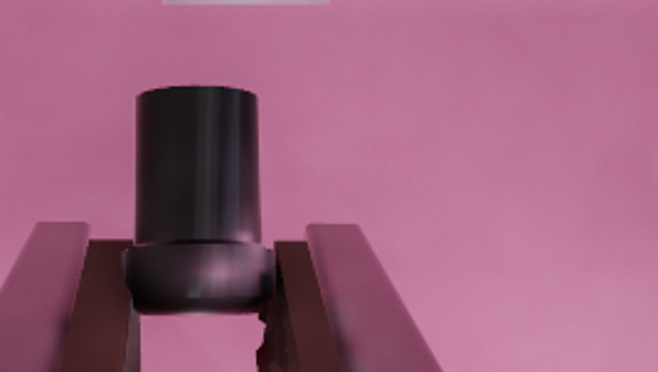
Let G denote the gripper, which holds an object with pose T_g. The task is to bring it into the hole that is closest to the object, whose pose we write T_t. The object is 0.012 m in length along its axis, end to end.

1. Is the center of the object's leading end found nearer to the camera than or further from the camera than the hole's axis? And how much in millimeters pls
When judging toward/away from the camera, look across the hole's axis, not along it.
Can't tell exactly from this view: somewhere between 19.0 mm nearer and 9.0 mm further. I'd look again from closer, or from another side.
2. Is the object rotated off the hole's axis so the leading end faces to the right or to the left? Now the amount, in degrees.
left, 0.4°
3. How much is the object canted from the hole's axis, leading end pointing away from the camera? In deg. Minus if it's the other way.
16.9
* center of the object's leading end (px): (196, 99)
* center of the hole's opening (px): (246, 3)
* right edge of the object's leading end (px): (259, 99)
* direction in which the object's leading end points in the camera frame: [-0.01, -1.00, -0.06]
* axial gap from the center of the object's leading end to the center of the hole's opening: 5.1 mm
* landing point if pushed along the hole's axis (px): (195, 3)
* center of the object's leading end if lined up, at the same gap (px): (245, 95)
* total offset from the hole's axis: 3.9 mm
